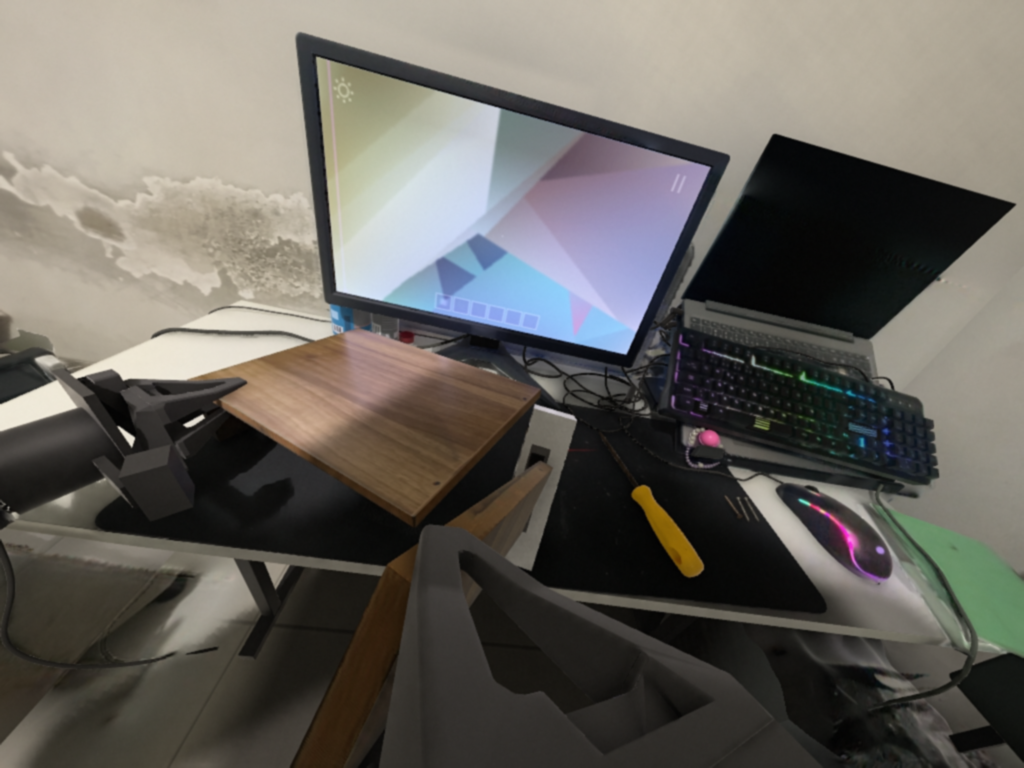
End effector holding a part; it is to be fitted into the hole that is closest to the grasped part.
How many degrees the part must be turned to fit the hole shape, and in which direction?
9.3° counterclockwise

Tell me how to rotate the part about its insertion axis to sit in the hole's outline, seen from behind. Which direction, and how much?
Counterclockwise, 9.3 degrees

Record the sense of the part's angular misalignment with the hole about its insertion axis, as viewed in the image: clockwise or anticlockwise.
clockwise

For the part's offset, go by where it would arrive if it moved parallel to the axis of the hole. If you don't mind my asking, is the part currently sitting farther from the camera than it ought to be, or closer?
farther

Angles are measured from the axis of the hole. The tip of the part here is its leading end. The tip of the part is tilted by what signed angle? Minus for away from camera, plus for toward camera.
-8.7°

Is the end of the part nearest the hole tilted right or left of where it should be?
right

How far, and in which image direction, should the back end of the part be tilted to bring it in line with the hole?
10.9° to the right

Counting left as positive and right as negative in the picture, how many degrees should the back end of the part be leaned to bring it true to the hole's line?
-10.9°

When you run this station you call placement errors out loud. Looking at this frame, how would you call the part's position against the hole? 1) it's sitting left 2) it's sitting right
2

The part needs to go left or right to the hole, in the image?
Left
